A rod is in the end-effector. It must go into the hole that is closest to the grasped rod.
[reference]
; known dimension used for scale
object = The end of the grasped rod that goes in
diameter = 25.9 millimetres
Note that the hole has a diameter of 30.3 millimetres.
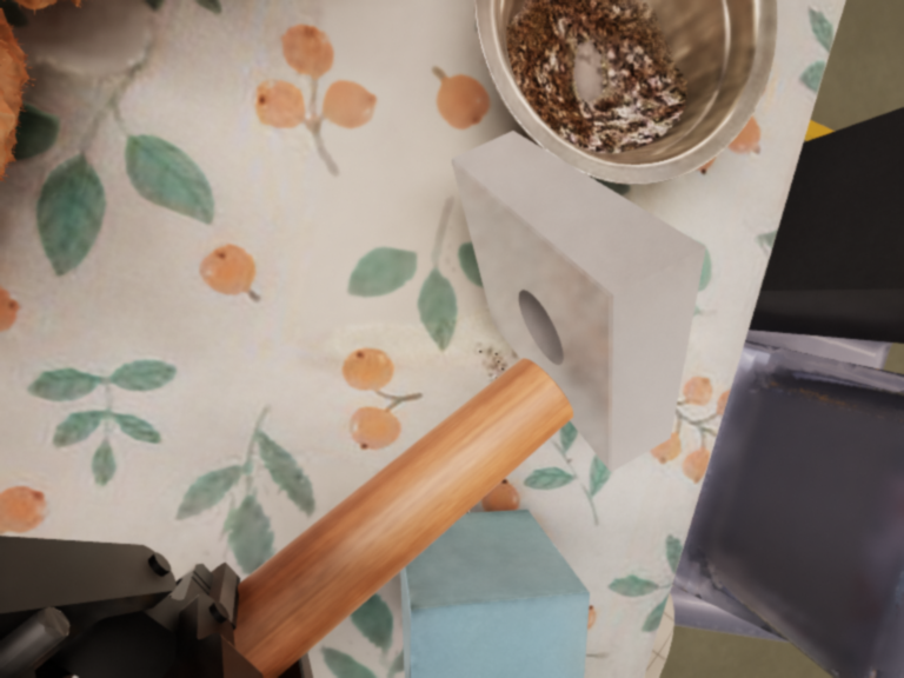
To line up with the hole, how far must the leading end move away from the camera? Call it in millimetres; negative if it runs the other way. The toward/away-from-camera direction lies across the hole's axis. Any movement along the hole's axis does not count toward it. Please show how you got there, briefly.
Leading end at (546, 387), hole at (540, 327)
Gap along the axis ≈ 11.2 mm
Pushed straight in, it lands at (576, 371)
Its miss has a component of 10.2 px closer to the camera
Scale that way ≈ 0.88 px/mm
Offset = 10.2 / 0.88 = 11.6 mm
Answer: 11.6
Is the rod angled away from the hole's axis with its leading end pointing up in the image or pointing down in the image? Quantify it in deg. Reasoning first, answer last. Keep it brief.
Leading end at (546, 387)
50 mm back along its center line: (427, 486)
If it were straight, that would be at (411, 459)
The difference has a component of 31.1 px down in the image
At about 3.23 px/mm, that's 31.1 / 3.23 = 9.6 mm
Its tail end leans asin(9.6 / 50) = 11° that way, so its leading end points up in the image
Answer: up, 11°
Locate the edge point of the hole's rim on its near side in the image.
(550, 319)
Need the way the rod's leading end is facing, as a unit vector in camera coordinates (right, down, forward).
[0.78, -0.61, 0.15]
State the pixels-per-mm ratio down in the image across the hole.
2.8
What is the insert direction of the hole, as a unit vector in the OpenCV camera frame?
[0.89, -0.45, 0.12]
